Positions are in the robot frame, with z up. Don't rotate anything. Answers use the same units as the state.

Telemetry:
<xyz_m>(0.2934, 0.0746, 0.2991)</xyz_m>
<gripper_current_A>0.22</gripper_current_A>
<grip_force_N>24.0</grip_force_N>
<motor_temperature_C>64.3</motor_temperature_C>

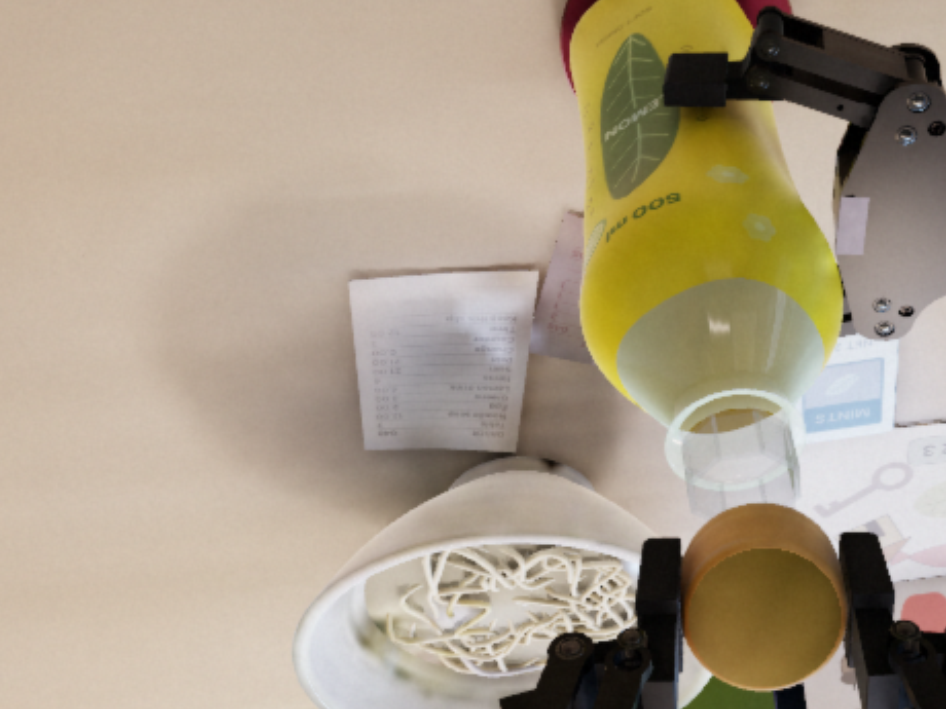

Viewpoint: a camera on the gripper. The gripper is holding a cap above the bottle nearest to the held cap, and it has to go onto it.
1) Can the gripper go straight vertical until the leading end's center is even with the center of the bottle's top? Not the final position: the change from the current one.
(0.0000, 0.0000, -0.0214)

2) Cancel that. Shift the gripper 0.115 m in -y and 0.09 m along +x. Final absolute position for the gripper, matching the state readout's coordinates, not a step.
(0.3834, -0.0404, 0.2991)
